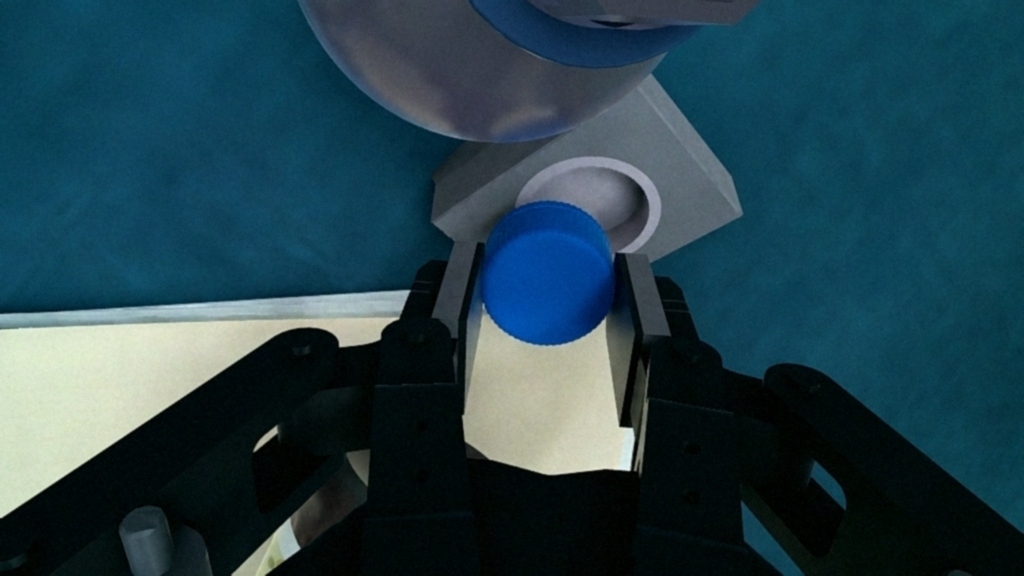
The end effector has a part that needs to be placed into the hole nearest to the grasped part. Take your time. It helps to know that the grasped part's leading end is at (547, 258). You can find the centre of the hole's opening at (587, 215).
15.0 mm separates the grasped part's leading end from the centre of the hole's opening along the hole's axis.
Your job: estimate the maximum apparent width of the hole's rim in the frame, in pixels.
124 px

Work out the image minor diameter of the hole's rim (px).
92 px

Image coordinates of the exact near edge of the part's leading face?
(543, 199)

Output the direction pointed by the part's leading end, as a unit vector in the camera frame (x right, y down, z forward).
[0.04, -0.50, 0.87]

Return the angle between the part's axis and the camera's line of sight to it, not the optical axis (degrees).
27.5°

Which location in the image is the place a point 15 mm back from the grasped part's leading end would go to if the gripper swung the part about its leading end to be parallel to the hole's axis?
(548, 305)

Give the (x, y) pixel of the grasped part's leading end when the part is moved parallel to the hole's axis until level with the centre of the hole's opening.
(546, 217)

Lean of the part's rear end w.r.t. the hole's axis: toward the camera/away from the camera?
toward

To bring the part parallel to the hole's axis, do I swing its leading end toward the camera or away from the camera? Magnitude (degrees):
toward, 17.9°

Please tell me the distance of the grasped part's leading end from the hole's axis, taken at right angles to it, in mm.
10.5 mm
